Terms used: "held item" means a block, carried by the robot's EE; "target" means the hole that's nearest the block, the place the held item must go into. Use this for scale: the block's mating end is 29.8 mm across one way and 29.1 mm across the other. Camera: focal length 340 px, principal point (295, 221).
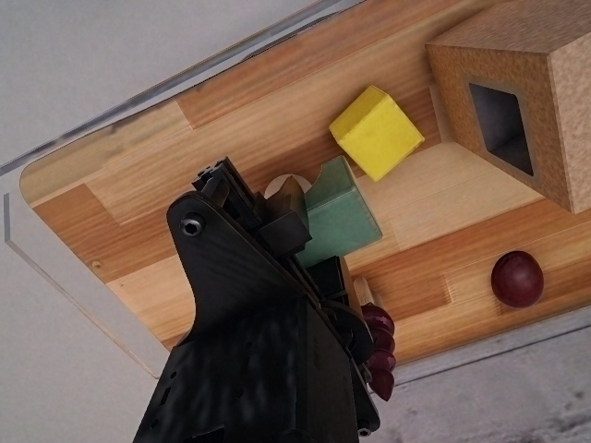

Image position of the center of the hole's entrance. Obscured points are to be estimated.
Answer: (499, 127)
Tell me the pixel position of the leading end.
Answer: (363, 194)
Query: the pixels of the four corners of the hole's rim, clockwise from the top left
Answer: (468, 82), (516, 95), (534, 177), (486, 151)
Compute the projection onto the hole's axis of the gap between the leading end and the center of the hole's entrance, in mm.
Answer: 56.3 mm
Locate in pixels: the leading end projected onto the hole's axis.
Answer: (363, 195)
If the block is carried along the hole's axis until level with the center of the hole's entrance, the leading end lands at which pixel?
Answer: (494, 128)
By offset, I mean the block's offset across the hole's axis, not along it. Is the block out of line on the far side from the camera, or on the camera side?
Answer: On the far side from the camera, 4.0 mm.
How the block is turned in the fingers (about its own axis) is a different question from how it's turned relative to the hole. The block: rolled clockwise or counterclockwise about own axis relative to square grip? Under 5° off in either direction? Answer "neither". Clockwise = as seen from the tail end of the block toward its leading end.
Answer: clockwise
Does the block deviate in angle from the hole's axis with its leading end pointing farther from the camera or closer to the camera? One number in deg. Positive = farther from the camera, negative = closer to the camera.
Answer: -3
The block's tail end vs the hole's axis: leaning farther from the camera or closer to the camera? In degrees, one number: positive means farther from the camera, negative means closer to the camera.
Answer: 3
